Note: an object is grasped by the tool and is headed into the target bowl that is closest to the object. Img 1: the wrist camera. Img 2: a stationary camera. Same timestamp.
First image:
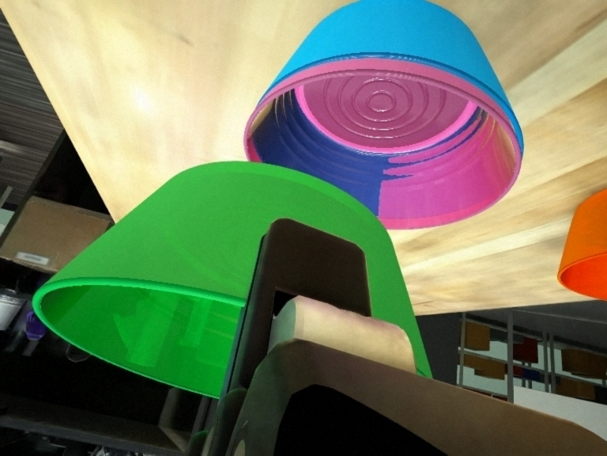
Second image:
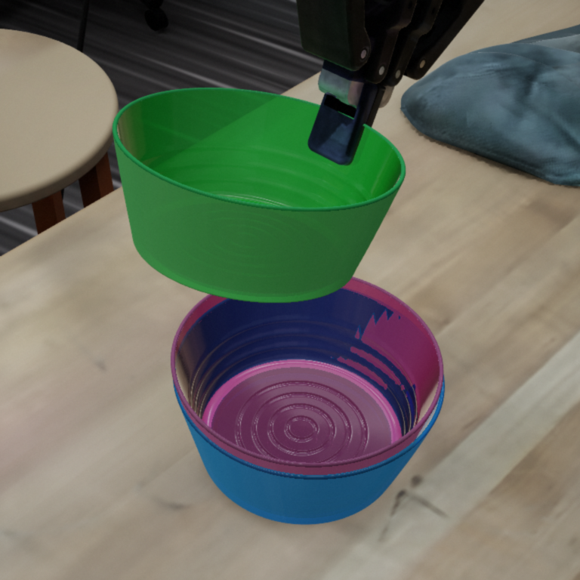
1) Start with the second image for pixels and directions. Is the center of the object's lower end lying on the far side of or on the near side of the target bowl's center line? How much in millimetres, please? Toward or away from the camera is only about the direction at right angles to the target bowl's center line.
far side, 17.5 mm
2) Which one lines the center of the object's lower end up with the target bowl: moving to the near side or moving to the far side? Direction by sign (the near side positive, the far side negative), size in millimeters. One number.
17.5
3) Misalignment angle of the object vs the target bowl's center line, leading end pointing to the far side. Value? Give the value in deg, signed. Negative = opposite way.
-13
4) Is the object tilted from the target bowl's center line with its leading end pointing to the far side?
no
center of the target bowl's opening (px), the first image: (368, 176)
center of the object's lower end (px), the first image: (274, 247)
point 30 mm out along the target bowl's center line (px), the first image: (359, 235)
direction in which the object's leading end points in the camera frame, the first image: [0.17, -0.79, 0.59]
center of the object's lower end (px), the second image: (244, 250)
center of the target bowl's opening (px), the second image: (306, 358)
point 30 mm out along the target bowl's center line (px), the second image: (311, 308)
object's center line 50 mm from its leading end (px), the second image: (262, 141)
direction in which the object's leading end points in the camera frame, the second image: [-0.17, 0.86, 0.48]
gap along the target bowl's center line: 44.8 mm
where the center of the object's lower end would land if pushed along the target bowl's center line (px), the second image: (241, 326)
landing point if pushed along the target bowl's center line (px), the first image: (297, 155)
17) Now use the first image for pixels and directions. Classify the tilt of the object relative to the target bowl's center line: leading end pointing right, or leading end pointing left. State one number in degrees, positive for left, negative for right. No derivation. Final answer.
1
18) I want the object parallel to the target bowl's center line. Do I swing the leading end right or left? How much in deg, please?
right, 1 degree
